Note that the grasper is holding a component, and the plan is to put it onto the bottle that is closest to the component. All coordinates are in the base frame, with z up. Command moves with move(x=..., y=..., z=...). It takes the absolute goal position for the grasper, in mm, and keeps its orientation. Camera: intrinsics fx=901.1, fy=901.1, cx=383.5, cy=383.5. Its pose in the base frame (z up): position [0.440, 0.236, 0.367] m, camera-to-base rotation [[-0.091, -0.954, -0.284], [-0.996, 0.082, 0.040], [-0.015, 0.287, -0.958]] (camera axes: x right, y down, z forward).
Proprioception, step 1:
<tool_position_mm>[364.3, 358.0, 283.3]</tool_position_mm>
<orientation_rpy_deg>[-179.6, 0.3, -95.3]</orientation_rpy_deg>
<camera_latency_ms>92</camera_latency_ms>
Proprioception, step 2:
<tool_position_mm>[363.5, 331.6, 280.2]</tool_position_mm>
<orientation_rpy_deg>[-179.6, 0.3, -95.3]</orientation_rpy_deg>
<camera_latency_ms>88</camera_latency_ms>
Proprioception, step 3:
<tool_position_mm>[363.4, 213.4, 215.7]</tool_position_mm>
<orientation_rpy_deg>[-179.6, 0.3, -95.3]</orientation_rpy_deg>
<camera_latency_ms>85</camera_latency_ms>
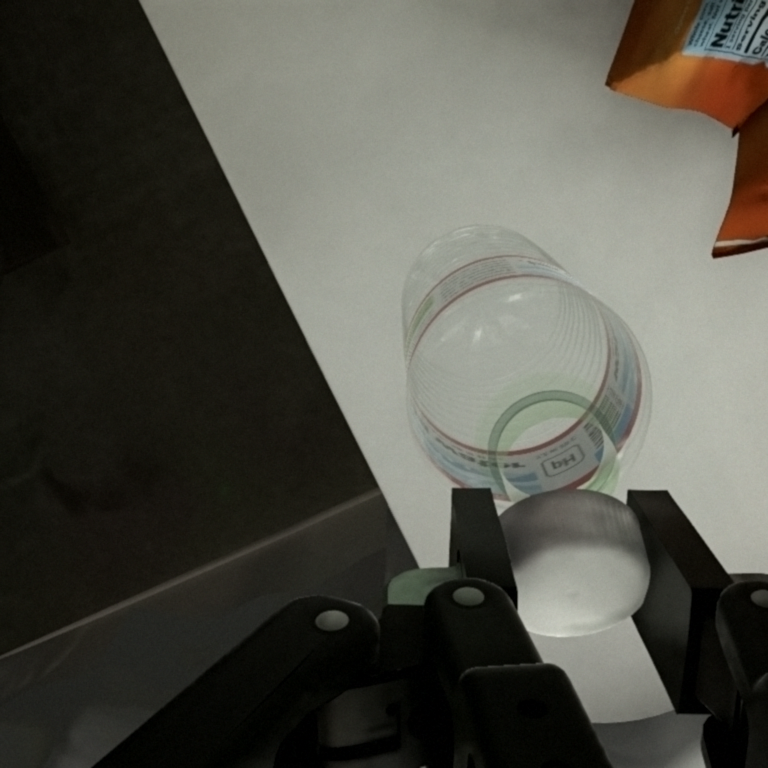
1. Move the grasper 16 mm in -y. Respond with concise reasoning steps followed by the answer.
Now at [363.4, 213.4, 215.7]
Move by [0.0, -16.0, 0.0]
x: 363.4 + 0.0 = 363.4
y: 213.4 - 16.0 = 197.4
z: 215.7 + 0.0 = 215.7
=> move(x=363.4, y=197.4, z=215.7)
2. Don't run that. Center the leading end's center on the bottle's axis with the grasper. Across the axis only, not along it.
move(x=364.5, y=208.8, z=215.7)
